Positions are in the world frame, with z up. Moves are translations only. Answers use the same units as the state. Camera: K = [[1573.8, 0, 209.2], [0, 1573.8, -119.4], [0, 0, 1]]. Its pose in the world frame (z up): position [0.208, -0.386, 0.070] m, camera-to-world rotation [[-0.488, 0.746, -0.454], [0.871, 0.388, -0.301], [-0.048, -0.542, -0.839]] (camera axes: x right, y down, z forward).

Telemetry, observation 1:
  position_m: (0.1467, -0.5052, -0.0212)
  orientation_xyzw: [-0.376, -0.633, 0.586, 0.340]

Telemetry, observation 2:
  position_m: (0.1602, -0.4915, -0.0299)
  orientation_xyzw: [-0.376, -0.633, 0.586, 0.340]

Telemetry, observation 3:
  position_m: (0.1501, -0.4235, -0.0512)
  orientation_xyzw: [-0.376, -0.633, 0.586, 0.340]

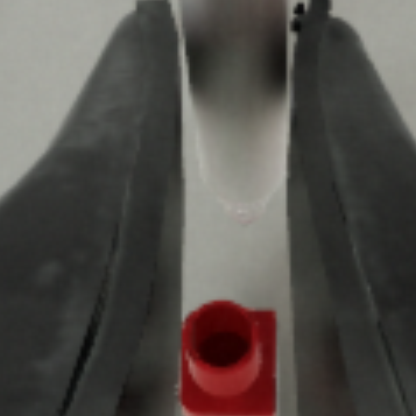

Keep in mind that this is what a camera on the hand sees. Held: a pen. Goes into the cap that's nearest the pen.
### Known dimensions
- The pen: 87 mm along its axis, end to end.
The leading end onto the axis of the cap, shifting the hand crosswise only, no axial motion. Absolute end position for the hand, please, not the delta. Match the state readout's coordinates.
(0.1598, -0.4221, -0.0512)
